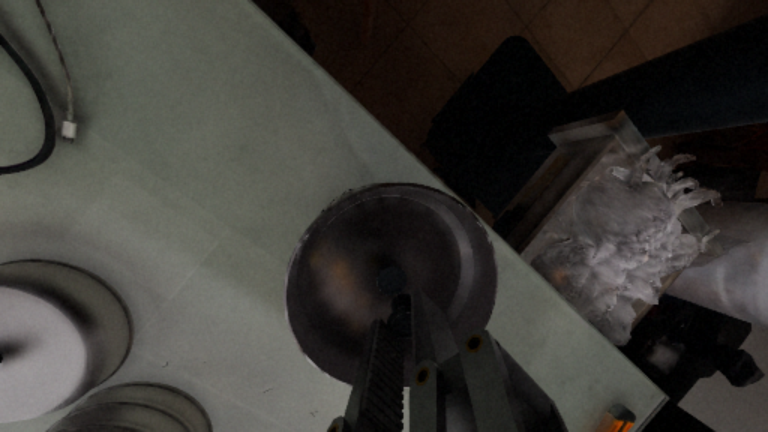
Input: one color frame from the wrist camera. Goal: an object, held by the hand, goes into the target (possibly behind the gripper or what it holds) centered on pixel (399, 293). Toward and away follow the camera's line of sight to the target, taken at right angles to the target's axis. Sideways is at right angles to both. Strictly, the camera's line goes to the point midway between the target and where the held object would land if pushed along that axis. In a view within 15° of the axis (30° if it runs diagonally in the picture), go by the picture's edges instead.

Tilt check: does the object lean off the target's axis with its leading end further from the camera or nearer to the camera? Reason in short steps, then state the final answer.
If it were straight, the object would be seen about 32° from end-on
It's seen about 46° from end-on
Its tail end leans 46 - 32 = 14° further from the camera, so its leading end points nearer to the camera
Answer: nearer
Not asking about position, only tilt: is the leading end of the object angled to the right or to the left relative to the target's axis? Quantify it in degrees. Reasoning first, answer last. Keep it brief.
Leading end at [402, 303]
10 mm back along its center line: [405, 315]
If it were straight, that would be at [406, 311]
The difference has a component of 2.8 px to the left
At about 1.64 px/mm, that's 2.8 / 1.64 = 1.7 mm
Its tail end leans asin(1.7 / 10) = 10° that way, so its leading end points to the right
Answer: right, 10°
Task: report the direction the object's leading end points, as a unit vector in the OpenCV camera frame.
[-0.09, -0.41, 0.91]
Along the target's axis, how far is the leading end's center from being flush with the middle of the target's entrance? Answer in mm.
13.0 mm
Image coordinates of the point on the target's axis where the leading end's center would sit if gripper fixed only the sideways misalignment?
[404, 302]
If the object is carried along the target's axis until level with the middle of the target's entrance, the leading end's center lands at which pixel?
[398, 293]
